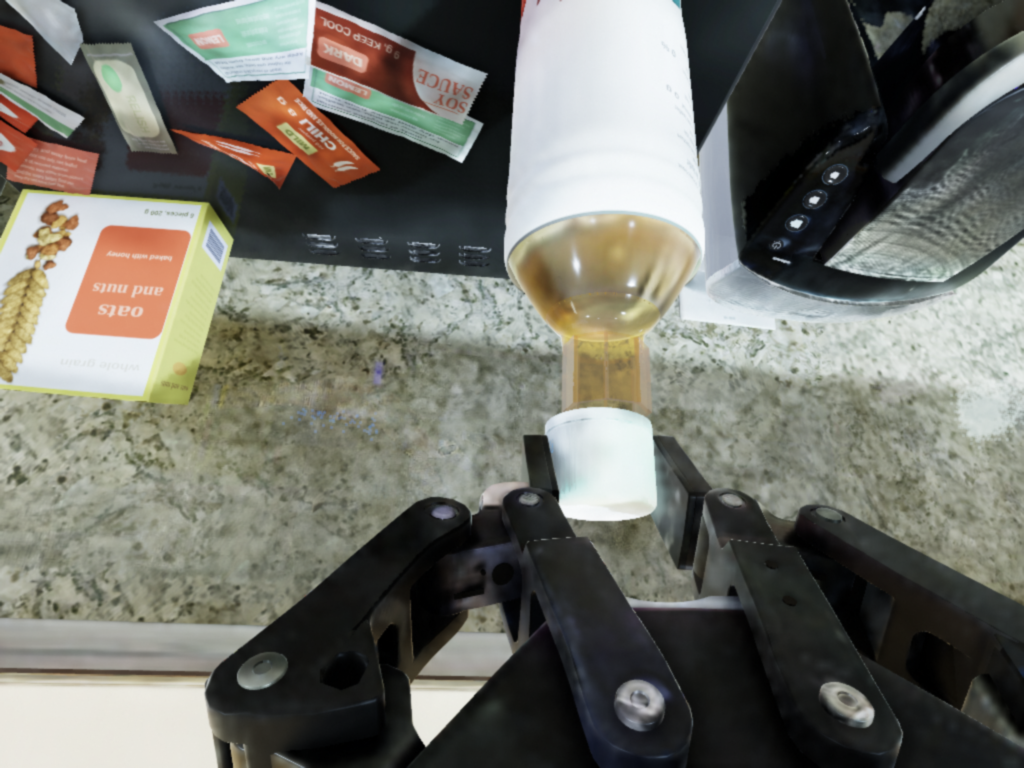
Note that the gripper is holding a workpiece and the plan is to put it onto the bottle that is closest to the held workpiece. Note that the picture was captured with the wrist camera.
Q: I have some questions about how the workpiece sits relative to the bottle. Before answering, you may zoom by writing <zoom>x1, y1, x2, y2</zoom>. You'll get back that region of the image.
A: <zoom>510, 340, 690, 520</zoom>
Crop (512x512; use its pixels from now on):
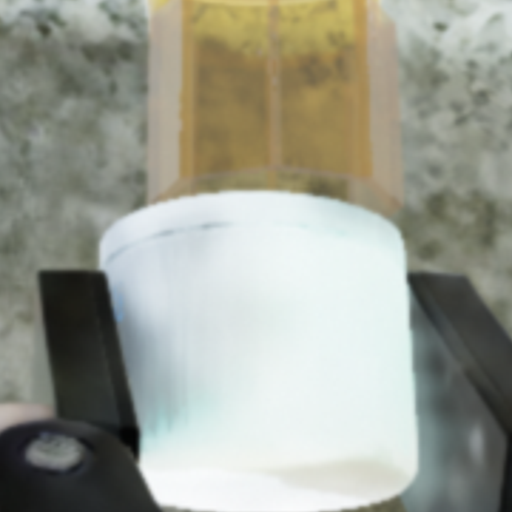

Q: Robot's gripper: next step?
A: Swing the workpiece's back end 6.0° to the far side, pivoting on its leading end. Shift the workpiece 0.003 m right. Then slide it straight on.
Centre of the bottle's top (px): (273, 207)
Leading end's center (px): (248, 249)
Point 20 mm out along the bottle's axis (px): (277, 395)
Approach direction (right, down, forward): [0.04, -0.94, 0.35]
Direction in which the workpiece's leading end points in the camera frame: [0.06, -0.89, 0.45]
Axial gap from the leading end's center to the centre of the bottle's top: 0.005 m
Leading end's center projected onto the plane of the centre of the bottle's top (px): (248, 207)
